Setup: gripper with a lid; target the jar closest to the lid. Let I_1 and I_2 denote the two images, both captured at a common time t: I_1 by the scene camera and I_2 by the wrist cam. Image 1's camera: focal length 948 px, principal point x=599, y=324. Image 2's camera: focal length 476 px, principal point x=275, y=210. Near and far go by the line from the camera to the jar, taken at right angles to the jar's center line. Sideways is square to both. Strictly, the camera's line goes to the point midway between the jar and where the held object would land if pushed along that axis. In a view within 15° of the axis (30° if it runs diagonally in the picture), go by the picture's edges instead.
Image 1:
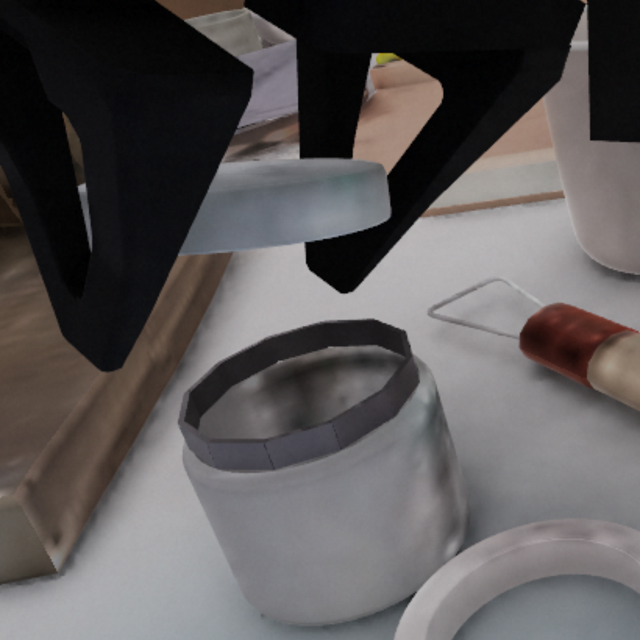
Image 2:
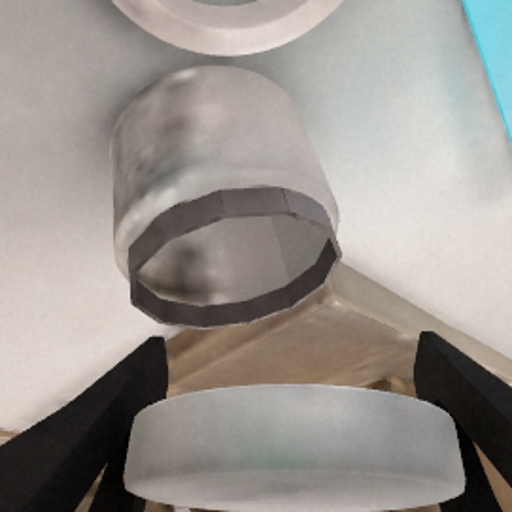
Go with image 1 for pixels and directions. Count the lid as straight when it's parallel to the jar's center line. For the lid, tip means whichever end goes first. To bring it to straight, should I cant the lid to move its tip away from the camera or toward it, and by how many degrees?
Tip away from the camera, 8°
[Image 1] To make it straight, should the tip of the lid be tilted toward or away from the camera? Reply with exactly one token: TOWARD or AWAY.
AWAY
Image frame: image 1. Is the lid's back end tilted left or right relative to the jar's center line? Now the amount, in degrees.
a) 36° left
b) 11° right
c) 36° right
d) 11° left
b
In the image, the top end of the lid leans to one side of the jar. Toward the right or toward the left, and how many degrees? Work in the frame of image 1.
Toward the right, 11°
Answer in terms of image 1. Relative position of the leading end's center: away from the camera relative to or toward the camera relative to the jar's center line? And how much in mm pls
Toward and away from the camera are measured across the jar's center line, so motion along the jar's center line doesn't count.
6 mm toward
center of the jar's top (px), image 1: x=297, y=375
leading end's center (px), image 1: x=242, y=226
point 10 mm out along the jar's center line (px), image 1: x=283, y=337
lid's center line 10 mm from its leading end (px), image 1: x=234, y=177
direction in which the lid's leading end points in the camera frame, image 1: [0.05, 0.96, 0.27]
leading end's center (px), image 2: x=292, y=433
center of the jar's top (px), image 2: x=239, y=279
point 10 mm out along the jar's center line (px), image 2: x=247, y=314
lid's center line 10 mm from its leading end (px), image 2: x=292, y=492
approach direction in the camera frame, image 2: [-0.23, -0.76, 0.60]
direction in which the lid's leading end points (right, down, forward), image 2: [0.01, -0.79, 0.61]
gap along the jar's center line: 39 mm
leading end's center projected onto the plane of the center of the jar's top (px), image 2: x=251, y=266
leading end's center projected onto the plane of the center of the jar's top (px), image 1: x=301, y=385
